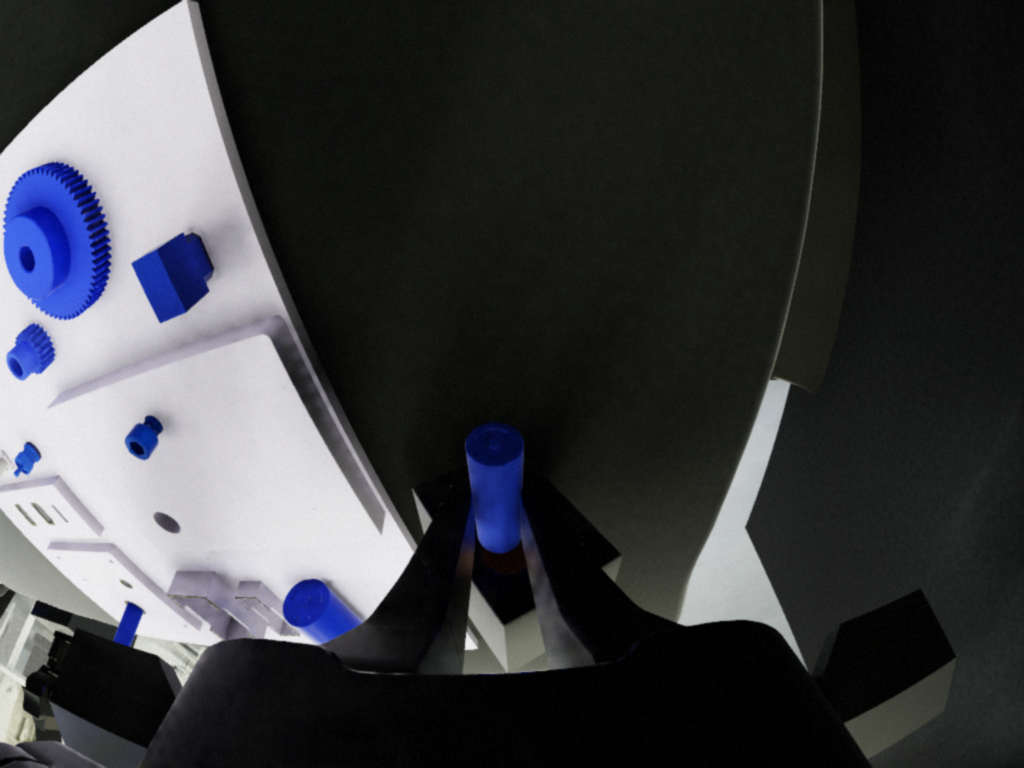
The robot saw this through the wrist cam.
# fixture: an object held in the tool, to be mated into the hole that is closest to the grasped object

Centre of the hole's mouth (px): [508, 553]
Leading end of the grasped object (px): [499, 536]
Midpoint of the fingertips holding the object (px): [490, 483]
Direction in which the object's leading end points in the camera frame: [0.00, 0.72, 0.69]
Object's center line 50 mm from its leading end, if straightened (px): [492, 422]
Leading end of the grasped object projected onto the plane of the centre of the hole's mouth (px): [499, 539]

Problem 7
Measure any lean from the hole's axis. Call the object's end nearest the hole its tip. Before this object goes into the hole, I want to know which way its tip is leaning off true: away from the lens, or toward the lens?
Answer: Away from the lens

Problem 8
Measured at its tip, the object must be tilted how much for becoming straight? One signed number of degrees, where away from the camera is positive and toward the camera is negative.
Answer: -9°

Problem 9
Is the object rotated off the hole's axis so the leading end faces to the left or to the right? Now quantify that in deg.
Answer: Left, 1°

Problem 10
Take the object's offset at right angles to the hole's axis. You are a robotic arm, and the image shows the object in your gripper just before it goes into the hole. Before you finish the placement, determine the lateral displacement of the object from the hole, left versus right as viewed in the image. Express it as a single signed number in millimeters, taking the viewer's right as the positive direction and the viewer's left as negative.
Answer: -2.7 mm

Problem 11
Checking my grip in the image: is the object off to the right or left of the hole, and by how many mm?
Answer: Left, 2.7 mm

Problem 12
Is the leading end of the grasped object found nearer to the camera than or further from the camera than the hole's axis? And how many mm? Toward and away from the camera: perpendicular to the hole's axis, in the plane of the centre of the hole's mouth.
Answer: Further, 5.8 mm
